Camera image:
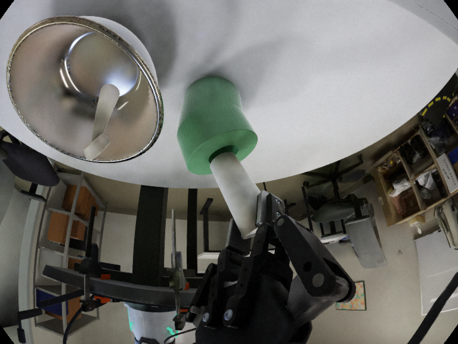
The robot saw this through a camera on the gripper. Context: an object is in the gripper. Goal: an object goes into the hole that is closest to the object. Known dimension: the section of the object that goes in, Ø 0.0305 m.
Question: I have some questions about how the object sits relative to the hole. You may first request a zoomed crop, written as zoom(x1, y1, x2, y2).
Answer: zoom(160, 130, 270, 240)
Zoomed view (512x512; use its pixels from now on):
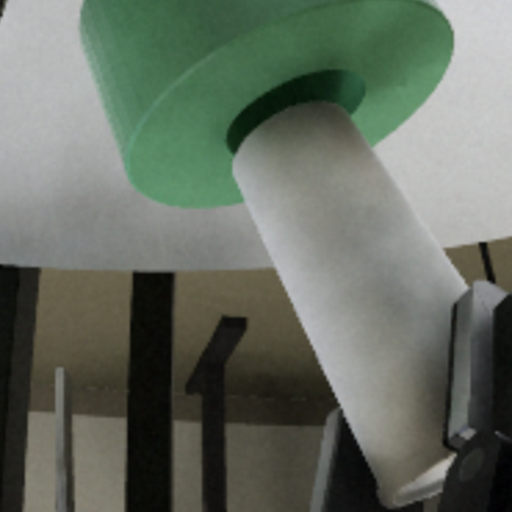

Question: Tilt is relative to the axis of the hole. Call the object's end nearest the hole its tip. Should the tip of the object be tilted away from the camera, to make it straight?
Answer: No

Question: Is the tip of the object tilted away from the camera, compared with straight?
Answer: Yes

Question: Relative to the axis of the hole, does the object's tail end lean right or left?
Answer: right

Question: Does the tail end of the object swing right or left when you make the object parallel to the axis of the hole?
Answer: left
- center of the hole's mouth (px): [296, 116]
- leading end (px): [291, 145]
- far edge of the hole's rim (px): [309, 144]
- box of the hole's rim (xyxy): [225, 69, 365, 158]
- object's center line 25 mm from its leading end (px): [342, 236]
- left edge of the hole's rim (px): [228, 149]
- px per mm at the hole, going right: 4.5
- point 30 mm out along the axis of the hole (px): [352, 233]
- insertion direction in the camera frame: [-0.40, -0.85, 0.35]
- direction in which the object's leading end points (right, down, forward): [-0.44, -0.77, 0.47]
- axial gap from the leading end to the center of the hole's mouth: 6.2 mm
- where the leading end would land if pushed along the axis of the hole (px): [280, 122]
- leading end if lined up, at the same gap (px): [307, 139]
